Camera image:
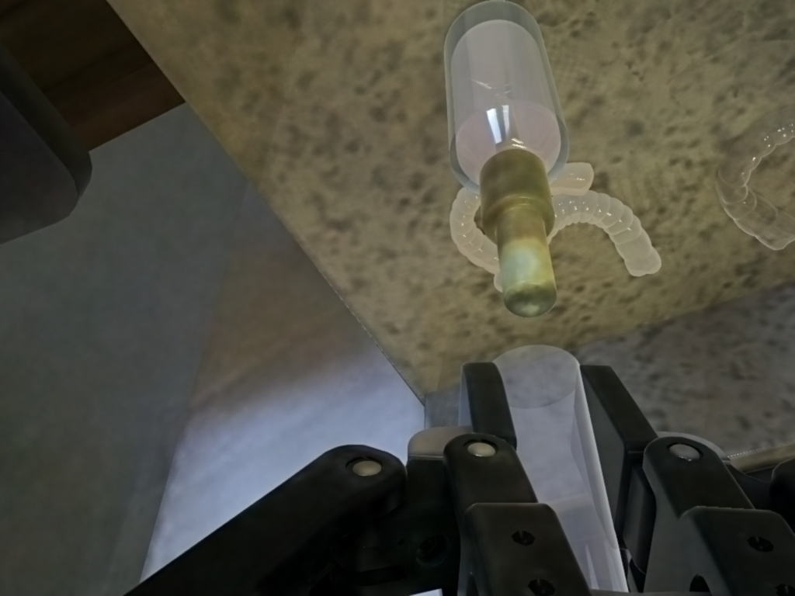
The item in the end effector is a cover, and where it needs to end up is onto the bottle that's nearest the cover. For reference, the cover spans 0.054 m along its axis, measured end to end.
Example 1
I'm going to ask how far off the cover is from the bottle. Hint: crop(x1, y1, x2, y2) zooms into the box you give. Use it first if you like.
crop(370, 220, 700, 550)
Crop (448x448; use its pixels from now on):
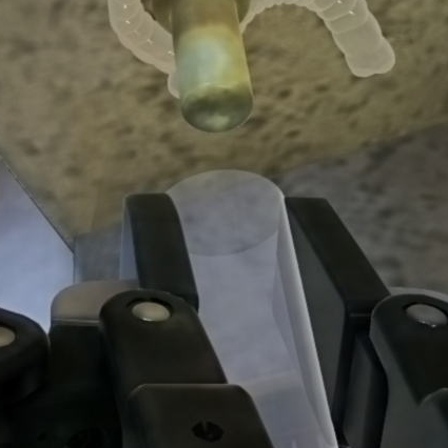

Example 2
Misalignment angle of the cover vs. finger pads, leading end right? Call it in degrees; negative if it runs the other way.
-1

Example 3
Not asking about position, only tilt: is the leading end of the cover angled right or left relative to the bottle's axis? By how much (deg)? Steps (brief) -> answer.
Leading end at x=219, y=214
30 mm back along its center line: x=246, y=374
If it were straight, that would be at x=241, y=376
The difference has a component of 5.4 px right
At about 7.22 px/mm, that's 5.4 / 7.22 = 0.7 mm
Its tail end leans asin(0.7 / 30) = 1° that way, so its leading end points left
Final answer: 1° left

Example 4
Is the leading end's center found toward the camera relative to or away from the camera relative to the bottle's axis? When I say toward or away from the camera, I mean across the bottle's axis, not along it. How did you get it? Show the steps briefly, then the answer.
Leading end at x=219, y=214, bottle at x=217, y=110
Gap along the axis ≈ 14.7 mm
Pushed straight on, it lands at x=211, y=149
Its miss has a component of 37.3 px away from the camera
Scale that way ≈ 4.17 px/mm
Offset = 37.3 / 4.17 = 8.9 mm
Final answer: away
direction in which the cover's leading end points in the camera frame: [0.01, -0.67, 0.74]
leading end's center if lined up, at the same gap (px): x=227, y=176
